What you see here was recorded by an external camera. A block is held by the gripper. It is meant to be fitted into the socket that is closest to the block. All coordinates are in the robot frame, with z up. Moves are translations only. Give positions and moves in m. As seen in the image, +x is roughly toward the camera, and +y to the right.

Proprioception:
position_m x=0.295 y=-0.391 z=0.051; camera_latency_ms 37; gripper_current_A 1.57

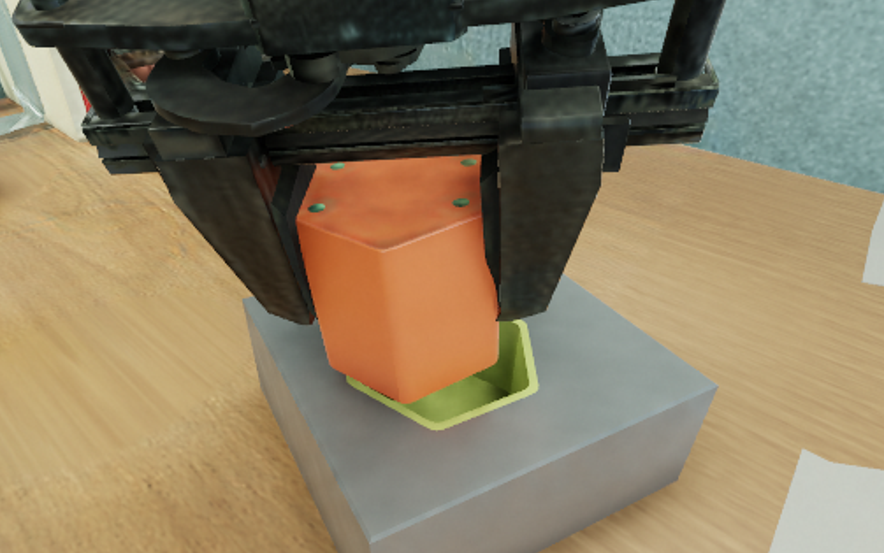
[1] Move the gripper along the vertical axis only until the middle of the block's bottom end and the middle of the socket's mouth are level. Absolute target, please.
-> x=0.295 y=-0.391 z=0.047
